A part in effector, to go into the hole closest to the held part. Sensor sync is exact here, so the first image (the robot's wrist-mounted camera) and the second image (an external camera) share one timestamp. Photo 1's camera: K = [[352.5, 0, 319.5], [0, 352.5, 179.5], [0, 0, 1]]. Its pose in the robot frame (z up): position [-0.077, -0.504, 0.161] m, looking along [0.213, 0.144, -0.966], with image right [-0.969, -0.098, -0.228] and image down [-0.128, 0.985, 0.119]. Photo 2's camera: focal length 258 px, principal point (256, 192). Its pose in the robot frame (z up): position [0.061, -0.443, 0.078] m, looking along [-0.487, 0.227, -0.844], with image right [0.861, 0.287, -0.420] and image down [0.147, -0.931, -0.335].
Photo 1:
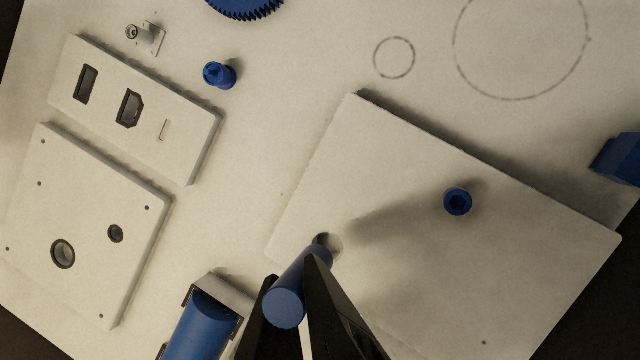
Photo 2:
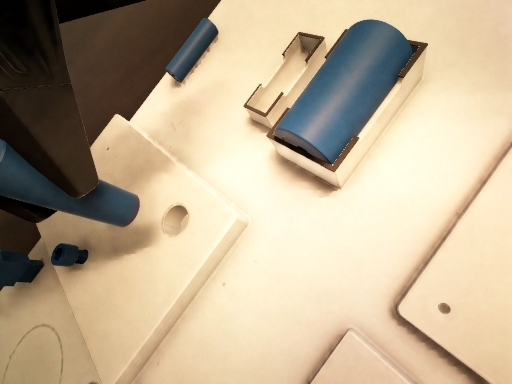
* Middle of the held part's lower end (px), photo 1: (317, 259)
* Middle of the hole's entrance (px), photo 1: (325, 246)
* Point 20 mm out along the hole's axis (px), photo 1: (317, 258)
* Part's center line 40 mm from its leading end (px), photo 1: (290, 296)
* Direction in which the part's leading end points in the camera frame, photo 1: [0.24, -0.13, 0.96]
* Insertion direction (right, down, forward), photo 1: [0.23, -0.12, 0.97]
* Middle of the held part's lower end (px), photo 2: (127, 210)
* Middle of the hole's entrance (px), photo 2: (175, 220)
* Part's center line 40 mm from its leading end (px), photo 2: (22, 174)
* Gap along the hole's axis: 28.6 mm
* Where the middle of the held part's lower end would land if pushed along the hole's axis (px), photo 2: (171, 224)
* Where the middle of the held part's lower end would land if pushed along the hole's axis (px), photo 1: (329, 242)
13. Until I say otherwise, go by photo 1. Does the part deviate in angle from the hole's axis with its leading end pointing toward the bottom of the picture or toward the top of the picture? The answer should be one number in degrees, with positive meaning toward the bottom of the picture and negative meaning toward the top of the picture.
-1
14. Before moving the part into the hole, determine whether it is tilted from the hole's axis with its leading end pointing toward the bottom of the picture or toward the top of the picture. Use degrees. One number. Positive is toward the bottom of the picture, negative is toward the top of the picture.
-1
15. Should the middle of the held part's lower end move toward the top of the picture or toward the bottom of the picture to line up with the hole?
Down
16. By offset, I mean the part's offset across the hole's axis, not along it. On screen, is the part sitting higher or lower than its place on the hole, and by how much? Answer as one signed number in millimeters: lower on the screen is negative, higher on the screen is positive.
+2.7 mm
